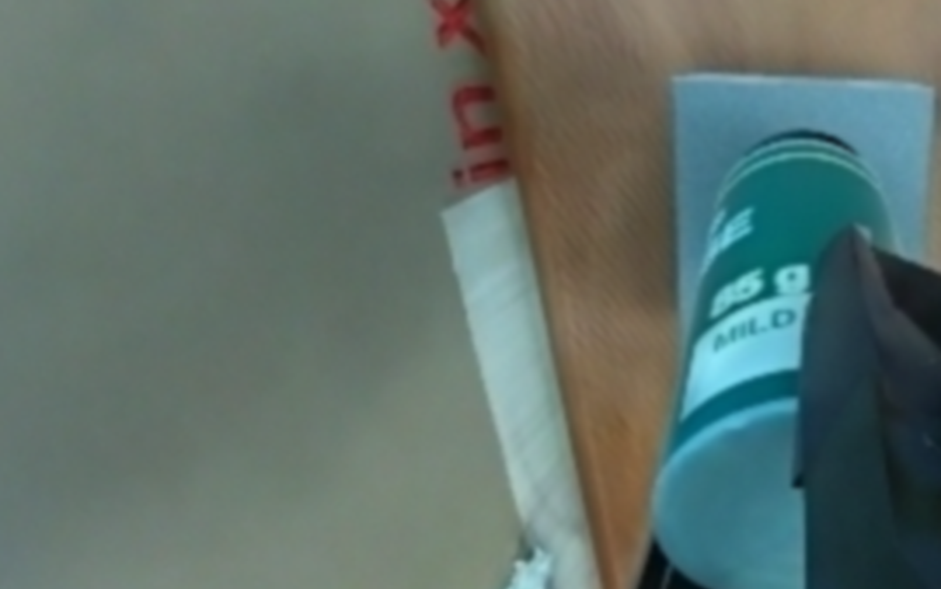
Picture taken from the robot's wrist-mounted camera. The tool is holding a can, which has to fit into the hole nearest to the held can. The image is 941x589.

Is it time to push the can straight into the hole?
No. Swing the can's tail end 15° toward the top of the picture, pivoting on its leading end. Shift the can 2.2 mm toward the bottom of the picture. Then slide it straight in.
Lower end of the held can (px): [802, 218]
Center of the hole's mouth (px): [802, 205]
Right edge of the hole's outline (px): [877, 204]
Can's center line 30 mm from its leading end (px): [805, 295]
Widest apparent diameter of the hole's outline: 151 px
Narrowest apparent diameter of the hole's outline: 146 px
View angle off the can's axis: 29°
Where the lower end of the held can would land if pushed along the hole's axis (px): [801, 197]
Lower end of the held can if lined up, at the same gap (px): [803, 227]
